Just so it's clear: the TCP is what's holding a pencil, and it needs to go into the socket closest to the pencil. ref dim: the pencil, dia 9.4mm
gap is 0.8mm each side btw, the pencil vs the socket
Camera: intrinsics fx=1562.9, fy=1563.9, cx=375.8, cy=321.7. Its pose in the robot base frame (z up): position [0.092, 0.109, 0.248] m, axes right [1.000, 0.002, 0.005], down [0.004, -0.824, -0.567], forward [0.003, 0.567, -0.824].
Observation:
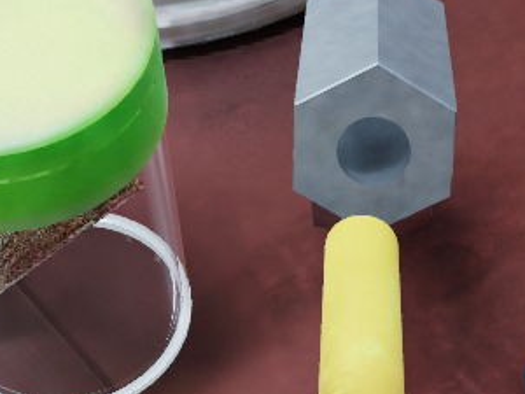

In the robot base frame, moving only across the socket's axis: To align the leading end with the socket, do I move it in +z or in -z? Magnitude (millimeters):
0.0 mm
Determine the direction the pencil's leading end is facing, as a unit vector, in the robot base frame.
[-0.01, 0.90, -0.43]
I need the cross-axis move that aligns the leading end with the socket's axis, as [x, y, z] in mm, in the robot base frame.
[1.5, 0.0, 0.0]
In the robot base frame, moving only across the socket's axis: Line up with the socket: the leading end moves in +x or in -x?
+x
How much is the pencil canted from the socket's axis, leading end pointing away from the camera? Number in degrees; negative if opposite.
-1.4
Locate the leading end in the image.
[361, 248]
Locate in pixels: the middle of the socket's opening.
[373, 151]
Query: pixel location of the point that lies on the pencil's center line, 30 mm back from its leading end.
[361, 370]
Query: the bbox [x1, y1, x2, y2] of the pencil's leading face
[325, 215, 398, 280]
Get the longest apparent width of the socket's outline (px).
74 px
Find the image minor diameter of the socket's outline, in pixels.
69 px
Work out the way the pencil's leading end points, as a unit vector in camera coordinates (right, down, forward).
[-0.01, -0.50, 0.87]
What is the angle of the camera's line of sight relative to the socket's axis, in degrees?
22.4°
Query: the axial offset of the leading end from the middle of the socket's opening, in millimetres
32.2 mm
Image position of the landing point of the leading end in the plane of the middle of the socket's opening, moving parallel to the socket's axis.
[363, 152]
